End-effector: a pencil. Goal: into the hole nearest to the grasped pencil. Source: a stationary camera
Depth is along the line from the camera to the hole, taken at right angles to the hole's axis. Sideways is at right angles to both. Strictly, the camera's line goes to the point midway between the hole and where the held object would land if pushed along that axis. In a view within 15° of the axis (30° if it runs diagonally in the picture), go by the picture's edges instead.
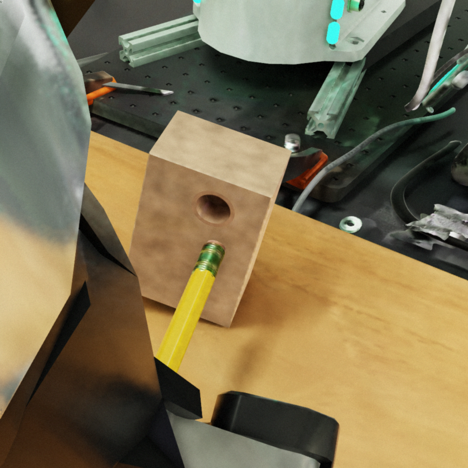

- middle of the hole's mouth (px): x=212, y=209
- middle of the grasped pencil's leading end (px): x=216, y=244
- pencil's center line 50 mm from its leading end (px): x=176, y=340
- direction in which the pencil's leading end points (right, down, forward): [0.26, -0.64, 0.73]
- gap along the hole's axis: 10.9 mm
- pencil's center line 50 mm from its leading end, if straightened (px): x=175, y=331
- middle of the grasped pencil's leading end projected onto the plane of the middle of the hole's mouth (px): x=224, y=227

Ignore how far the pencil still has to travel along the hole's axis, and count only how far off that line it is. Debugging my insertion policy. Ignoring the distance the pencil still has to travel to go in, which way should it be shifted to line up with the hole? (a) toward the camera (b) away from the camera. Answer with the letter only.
a

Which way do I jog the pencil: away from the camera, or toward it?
toward

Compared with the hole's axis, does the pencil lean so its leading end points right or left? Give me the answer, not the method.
left

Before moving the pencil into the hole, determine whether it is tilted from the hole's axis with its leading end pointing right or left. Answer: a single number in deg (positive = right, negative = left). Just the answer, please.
-2

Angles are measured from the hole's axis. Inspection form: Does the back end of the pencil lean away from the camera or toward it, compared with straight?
The back end leans 4° away from the camera.

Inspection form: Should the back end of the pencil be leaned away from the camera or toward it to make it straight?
The back end should be leaned 4° toward the camera.
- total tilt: 5°
